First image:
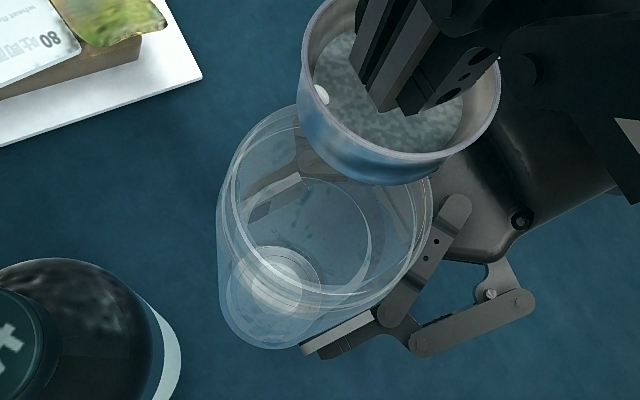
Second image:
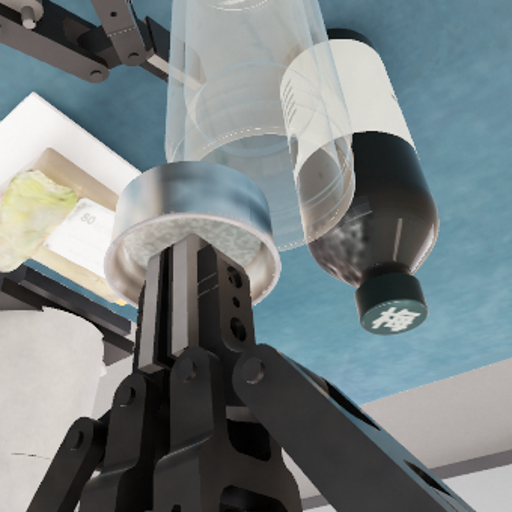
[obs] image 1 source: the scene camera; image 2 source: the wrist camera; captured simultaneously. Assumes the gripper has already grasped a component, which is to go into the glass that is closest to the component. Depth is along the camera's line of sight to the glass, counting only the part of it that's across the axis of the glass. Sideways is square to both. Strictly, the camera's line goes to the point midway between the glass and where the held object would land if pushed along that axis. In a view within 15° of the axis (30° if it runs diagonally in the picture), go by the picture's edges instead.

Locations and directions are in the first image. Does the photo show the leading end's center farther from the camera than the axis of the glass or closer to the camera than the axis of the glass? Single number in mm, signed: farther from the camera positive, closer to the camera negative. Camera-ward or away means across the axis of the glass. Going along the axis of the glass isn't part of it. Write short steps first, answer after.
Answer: The first image: leading end at (379, 108), glass at (333, 192)
The second image: leading end at (193, 217), glass at (263, 198)
Let g be the gap along the axis, d the offset away from the first image's camera, and s the offset to the right in the first image
s ≈ -0.8 mm
In the first image it looks 27.2 mm out along the axis: 0.39 g + 0.92 d + 0.01 s = 27.2
In the second image it looks 3.2 mm out along the axis: 0.73 g - 0.28 d - 0.63 s = 3.2
Solving: g = 12.9 mm, d = 24.1 mm
Final answer: 24.1
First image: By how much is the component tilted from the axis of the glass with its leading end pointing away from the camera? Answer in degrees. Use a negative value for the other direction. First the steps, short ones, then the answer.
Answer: If it were straight, the component would be seen about 34° from end-on
It's seen about 34° from end-on
Its back end leans 34 - 34 = 0°
Final answer: 0
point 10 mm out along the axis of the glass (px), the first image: (340, 179)
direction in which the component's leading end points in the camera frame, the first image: [-0.18, 0.33, 0.93]
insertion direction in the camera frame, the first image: [-0.18, 0.32, 0.93]
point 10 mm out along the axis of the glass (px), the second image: (265, 221)
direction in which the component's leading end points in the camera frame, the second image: [-0.03, -0.79, 0.61]
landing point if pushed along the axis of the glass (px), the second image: (193, 187)
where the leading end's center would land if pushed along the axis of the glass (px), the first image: (367, 128)
